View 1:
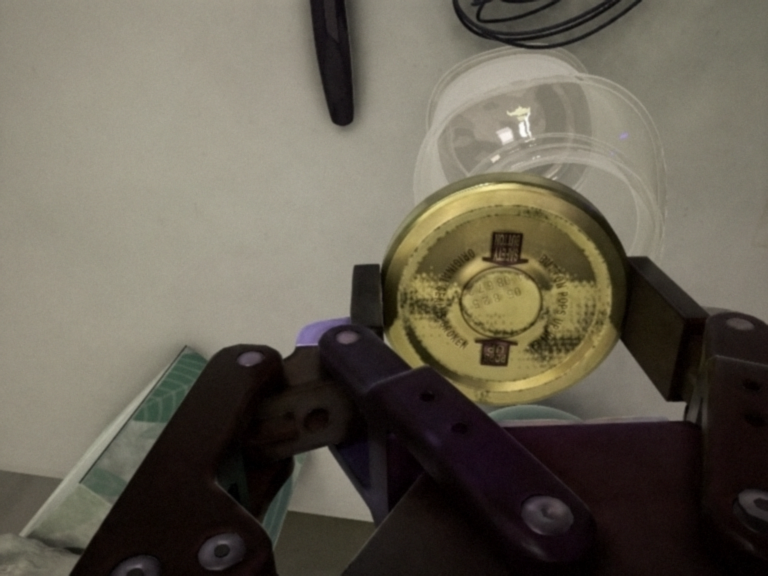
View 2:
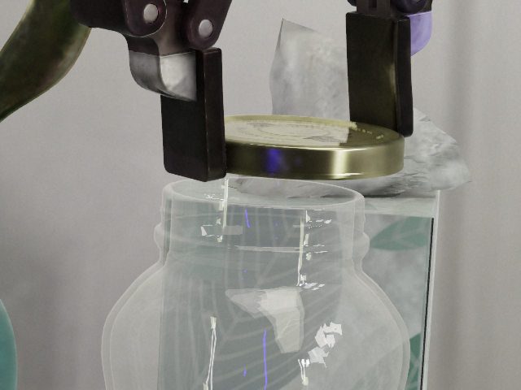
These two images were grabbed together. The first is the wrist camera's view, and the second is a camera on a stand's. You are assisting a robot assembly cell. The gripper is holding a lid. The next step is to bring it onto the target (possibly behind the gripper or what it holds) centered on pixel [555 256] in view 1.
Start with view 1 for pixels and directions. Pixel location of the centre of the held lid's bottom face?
[499, 289]

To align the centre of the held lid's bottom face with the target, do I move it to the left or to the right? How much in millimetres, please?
Right, 17.0 mm

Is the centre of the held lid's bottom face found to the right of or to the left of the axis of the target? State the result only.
Left

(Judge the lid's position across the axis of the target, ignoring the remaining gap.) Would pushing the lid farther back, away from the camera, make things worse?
Yes

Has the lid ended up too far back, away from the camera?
Yes

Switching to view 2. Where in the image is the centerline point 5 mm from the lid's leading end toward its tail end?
[291, 144]

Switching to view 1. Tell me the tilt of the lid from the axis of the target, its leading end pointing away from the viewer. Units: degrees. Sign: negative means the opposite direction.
1

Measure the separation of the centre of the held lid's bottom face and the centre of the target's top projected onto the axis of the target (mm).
6.9 mm

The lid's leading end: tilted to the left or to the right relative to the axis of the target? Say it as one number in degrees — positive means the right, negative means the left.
-1

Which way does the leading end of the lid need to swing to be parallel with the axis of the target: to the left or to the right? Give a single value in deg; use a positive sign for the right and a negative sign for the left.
1

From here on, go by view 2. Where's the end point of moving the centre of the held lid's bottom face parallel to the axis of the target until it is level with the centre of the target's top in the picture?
[289, 184]

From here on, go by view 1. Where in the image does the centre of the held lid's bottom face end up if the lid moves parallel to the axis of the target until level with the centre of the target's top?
[497, 278]

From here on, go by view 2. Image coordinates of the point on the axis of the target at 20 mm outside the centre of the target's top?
[267, 122]

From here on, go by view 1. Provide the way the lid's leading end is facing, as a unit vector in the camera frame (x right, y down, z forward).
[0.10, -0.43, 0.90]

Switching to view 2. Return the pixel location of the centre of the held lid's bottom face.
[290, 161]

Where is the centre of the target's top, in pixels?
[264, 190]

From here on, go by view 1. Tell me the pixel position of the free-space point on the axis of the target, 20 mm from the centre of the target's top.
[567, 288]

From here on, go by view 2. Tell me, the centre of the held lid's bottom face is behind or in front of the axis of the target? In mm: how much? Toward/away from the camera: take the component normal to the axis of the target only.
Behind, 15.5 mm

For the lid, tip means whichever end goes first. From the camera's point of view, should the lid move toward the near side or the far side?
Toward the near side.
